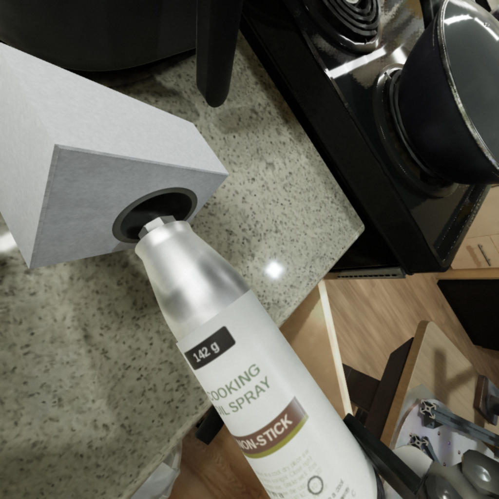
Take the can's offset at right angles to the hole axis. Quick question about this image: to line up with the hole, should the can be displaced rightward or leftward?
It should be displaced rightward.

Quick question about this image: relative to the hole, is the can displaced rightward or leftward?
It's displaced leftward.

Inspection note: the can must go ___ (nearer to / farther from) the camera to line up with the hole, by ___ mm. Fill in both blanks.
Nearer to, 5 mm
